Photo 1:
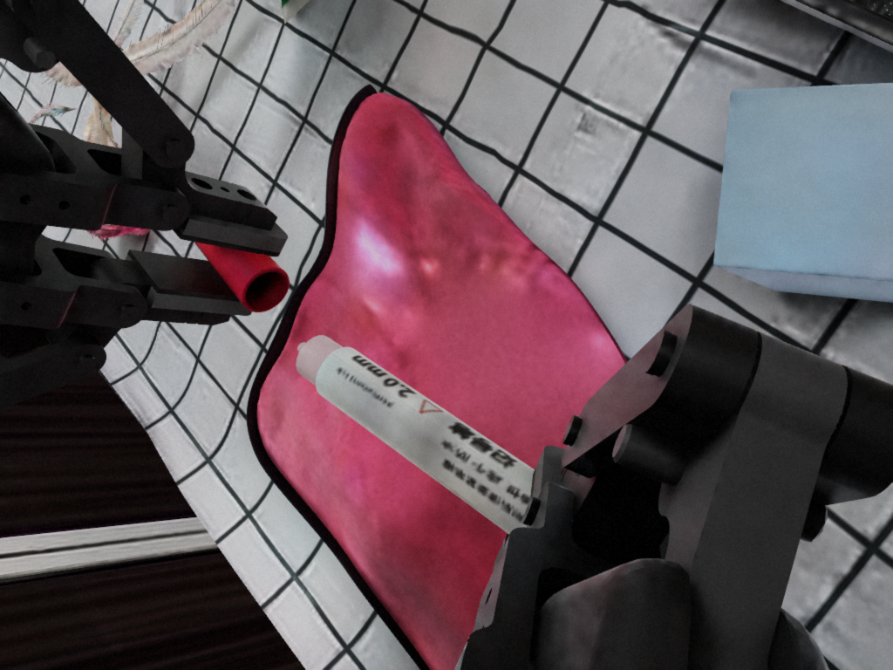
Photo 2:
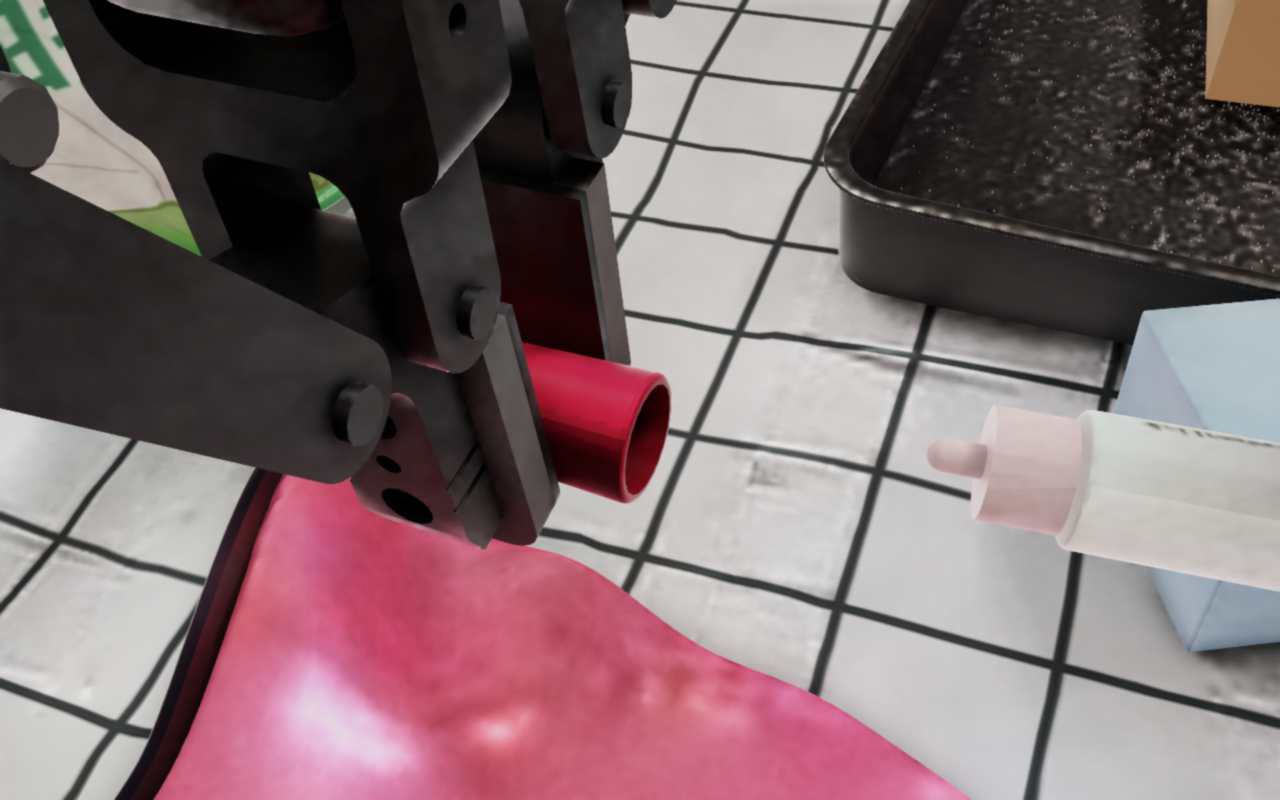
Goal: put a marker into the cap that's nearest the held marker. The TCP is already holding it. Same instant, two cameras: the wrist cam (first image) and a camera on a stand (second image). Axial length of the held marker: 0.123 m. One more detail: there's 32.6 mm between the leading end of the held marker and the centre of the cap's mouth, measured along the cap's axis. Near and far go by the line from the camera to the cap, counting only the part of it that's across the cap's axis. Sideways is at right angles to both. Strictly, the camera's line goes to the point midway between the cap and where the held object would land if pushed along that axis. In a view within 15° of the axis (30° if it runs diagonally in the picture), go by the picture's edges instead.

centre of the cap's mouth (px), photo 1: (266, 291)
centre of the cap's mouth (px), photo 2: (648, 439)
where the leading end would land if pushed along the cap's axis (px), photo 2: (647, 379)
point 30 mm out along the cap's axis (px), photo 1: (317, 347)
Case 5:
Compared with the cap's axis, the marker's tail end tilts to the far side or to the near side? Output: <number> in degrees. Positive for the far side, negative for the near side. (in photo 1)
-1
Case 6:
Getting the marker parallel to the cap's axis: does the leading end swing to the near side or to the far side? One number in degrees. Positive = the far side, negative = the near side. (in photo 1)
-1
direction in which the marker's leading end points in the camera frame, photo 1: [-0.72, -0.44, 0.53]
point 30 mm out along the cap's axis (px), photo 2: (891, 506)
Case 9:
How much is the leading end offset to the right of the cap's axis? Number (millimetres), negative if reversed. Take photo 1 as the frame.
-3.2
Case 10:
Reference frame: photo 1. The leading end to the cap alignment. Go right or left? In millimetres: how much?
right, 3.2 mm
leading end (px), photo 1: (300, 345)
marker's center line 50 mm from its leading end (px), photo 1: (430, 437)
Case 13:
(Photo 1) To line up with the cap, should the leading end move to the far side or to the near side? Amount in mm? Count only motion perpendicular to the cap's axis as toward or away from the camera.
far side, 8.7 mm
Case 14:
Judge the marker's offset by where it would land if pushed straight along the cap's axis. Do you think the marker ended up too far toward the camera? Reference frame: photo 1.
Yes
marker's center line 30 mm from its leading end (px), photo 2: (1217, 505)
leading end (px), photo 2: (926, 451)
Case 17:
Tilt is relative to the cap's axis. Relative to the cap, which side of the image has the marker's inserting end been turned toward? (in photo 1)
Left
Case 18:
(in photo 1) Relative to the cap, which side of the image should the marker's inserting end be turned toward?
Right
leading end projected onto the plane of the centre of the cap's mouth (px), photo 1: (244, 282)
